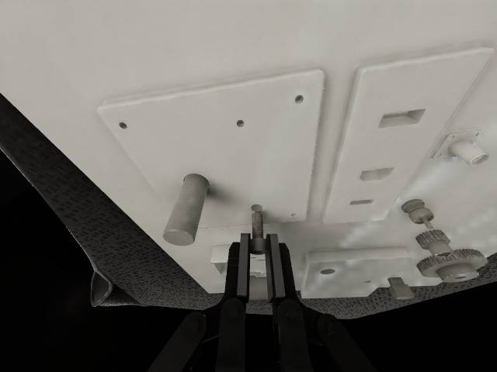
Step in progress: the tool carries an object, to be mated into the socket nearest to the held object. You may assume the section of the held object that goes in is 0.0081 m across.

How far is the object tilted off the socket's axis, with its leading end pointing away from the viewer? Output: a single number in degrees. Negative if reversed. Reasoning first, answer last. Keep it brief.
If it were straight, the object would be seen about 53° from end-on
It's seen about 63° from end-on
Its tail end leans 63 - 53 = 10° away from the viewer, so its leading end points toward the viewer
Answer: -10

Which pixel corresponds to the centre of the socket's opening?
(256,208)

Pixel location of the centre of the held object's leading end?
(257,214)

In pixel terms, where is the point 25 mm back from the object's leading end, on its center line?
(258,247)

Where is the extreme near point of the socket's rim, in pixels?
(256,204)

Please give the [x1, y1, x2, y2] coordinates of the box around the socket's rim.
[251, 204, 262, 211]

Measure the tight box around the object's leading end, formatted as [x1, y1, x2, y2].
[251, 212, 262, 217]

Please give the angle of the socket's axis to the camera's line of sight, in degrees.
51°

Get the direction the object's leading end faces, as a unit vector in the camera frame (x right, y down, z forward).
[0.00, -0.80, 0.60]

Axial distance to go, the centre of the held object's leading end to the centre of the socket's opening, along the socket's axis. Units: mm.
5.1 mm

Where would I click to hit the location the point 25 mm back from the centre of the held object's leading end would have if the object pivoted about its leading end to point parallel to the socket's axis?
(258,245)

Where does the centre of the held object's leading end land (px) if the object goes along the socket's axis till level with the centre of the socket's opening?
(256,209)
